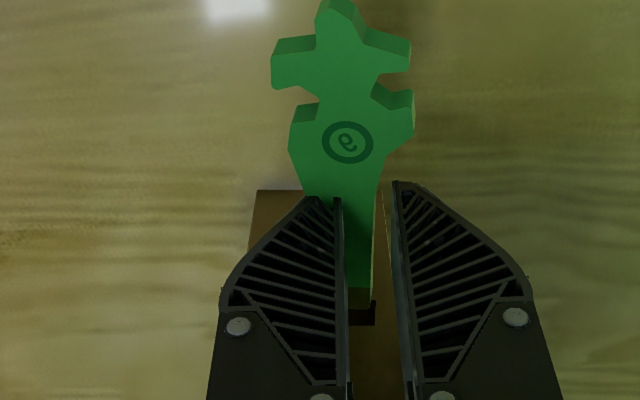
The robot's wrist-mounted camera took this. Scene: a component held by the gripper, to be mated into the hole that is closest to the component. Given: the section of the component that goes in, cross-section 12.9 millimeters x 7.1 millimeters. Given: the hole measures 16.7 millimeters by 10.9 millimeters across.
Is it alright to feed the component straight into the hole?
Not yet. Swing the component's rear end 10° farther from the camera, pivoting on its leading end. Twist it 8° counterclockwise, as seen from its rear end. Then slide it straight in.
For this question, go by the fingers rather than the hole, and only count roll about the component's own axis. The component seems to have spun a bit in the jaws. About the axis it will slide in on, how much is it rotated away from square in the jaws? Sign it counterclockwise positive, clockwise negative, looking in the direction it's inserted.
-8°
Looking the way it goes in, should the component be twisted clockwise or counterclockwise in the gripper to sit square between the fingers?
It should be twisted counterclockwise in the gripper.
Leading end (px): (345, 300)
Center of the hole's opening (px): (345, 312)
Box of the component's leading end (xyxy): [320, 289, 369, 313]
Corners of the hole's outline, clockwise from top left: (315, 299), (375, 300), (378, 325), (314, 325)
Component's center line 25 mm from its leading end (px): (344, 230)
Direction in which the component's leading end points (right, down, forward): [0.03, 0.77, 0.64]
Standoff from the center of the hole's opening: 4.4 mm
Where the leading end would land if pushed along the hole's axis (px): (345, 314)
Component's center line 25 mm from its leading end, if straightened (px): (347, 220)
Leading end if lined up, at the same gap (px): (346, 299)
